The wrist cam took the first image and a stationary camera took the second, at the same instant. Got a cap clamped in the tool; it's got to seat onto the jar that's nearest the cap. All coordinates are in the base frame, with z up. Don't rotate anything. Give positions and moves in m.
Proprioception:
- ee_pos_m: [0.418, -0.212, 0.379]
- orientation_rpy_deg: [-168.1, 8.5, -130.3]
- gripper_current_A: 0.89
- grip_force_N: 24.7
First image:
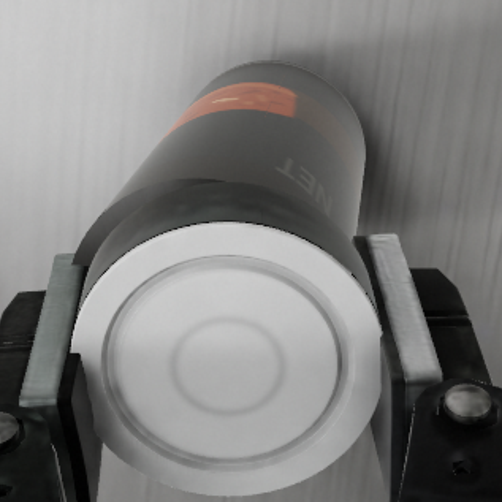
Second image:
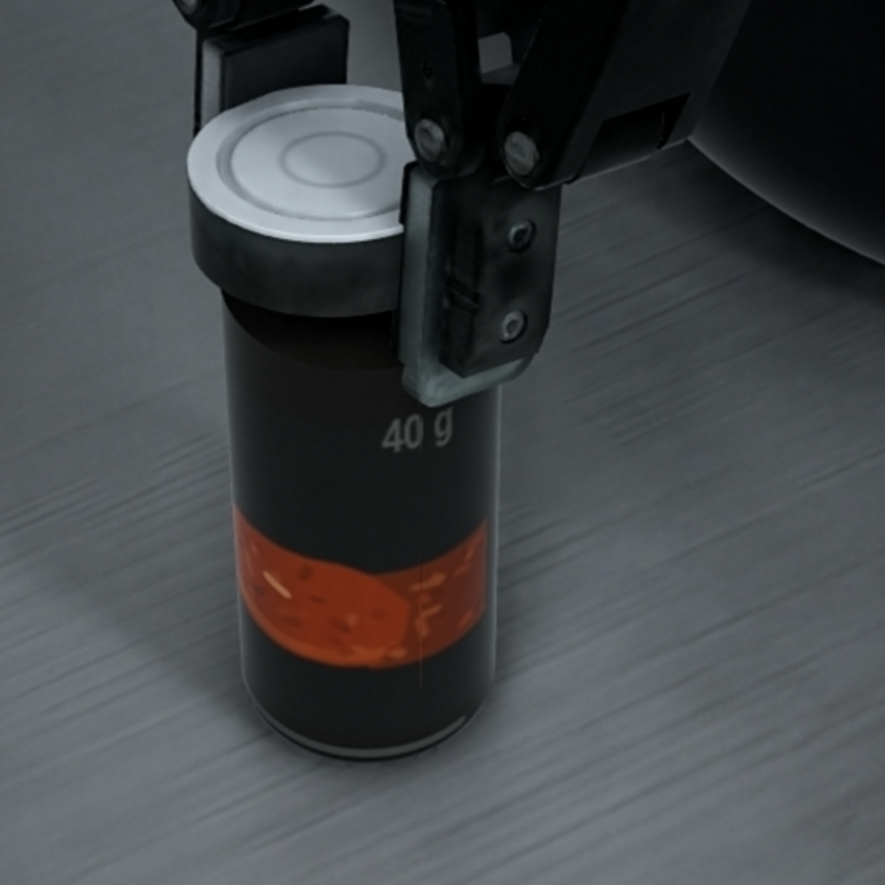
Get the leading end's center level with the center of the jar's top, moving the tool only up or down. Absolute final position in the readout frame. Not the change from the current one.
[0.418, -0.212, 0.375]
